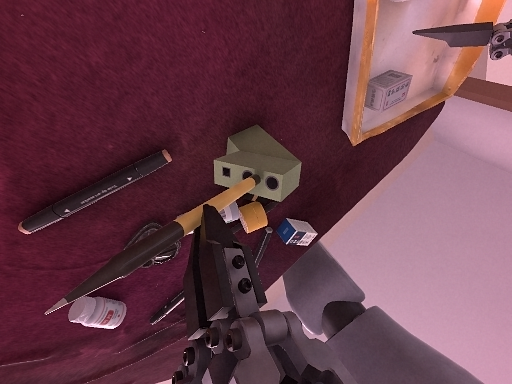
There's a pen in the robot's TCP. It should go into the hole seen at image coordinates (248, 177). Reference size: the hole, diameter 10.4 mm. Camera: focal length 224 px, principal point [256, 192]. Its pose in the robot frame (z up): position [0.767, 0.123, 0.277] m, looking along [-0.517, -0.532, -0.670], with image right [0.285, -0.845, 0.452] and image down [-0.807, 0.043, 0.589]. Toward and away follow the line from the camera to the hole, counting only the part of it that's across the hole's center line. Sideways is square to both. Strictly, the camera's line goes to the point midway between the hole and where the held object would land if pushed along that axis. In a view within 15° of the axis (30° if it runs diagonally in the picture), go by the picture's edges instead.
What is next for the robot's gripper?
Tilt the pen's rear end 6° further from the camera, pivoting on its leading end. Move the pen 4.7 mm toward the top of the picture and 7.1 mm further from the camera. Then slide it straight in.
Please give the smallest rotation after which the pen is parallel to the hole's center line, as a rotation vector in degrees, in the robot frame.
[-4, -2, 4]
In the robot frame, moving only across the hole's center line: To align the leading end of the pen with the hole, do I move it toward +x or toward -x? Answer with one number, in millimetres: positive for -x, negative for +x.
2.9
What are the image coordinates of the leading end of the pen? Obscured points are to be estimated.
[256, 179]
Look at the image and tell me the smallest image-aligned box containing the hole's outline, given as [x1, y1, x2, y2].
[242, 171, 253, 183]
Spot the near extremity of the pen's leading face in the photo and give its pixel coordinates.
[260, 176]
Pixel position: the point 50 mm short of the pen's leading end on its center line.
[224, 199]
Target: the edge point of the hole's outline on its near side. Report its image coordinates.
[252, 174]
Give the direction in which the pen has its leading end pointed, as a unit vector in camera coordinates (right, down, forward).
[0.41, -0.31, 0.86]
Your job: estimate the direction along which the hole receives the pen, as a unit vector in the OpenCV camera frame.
[0.50, -0.34, 0.80]
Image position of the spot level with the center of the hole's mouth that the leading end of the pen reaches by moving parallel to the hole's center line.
[256, 178]
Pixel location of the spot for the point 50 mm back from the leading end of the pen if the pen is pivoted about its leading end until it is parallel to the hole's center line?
[218, 201]
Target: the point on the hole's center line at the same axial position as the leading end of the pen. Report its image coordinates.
[247, 177]
